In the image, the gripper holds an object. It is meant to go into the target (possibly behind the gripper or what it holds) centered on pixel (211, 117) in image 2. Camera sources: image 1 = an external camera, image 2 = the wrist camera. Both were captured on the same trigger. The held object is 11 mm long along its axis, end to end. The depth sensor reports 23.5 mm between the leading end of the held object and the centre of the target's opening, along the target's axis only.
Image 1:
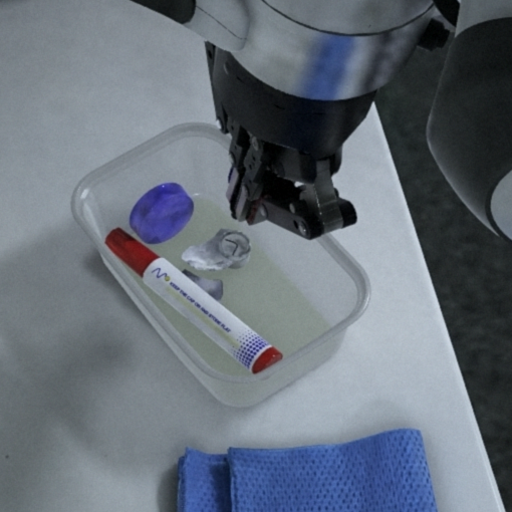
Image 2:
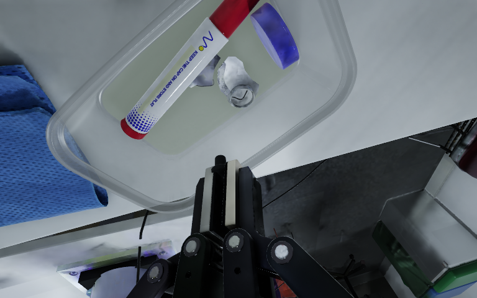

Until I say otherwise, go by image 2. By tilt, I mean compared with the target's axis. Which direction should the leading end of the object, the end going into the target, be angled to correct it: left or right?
left
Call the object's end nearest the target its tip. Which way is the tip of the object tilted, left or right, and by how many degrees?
Right, 9 degrees
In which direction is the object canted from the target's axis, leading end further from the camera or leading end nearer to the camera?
Nearer
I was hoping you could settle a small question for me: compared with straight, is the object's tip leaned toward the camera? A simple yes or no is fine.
Yes
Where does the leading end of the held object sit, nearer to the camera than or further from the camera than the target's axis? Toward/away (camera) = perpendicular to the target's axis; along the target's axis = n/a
Further
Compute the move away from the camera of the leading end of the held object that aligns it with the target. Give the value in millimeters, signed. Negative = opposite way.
-11.5
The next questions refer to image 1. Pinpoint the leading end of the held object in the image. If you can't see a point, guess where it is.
[236, 215]
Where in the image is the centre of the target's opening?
[216, 242]
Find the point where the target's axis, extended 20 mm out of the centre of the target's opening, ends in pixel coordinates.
[215, 221]
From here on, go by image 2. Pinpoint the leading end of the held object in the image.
[220, 157]
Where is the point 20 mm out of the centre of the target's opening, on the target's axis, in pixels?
[217, 137]
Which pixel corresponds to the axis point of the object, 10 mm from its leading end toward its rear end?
[221, 172]
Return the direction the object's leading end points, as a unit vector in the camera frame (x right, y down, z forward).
[-0.09, -0.78, 0.62]
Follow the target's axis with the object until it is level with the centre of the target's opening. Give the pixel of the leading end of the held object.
[214, 133]
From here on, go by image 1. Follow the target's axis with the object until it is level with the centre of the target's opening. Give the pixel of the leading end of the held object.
[237, 241]
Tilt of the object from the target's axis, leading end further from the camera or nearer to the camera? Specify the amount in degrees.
Can't tell exactly from this view: probably between 1° further and 36° further. I'd look again from closer, or from another side.
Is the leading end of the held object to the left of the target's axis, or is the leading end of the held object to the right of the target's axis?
Right
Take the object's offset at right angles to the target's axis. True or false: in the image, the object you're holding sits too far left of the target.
False
